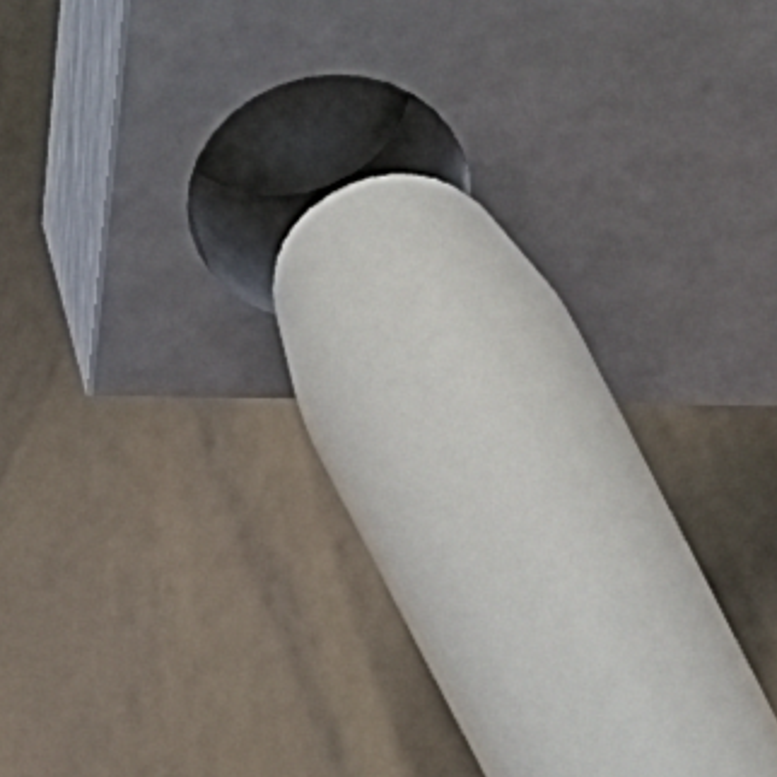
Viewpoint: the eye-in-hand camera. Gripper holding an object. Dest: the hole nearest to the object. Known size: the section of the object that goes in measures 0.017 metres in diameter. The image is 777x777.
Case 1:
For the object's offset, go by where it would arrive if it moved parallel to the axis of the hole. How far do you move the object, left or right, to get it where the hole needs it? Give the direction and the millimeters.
1.4 mm left

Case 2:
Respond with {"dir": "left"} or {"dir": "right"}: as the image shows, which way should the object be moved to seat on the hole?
{"dir": "left"}

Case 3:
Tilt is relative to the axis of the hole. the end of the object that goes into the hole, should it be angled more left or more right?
right

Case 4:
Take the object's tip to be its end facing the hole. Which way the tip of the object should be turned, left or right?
It should be turned to the right.

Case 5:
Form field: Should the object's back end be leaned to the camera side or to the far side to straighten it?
The back end should be leaned 5.4° to the camera side.
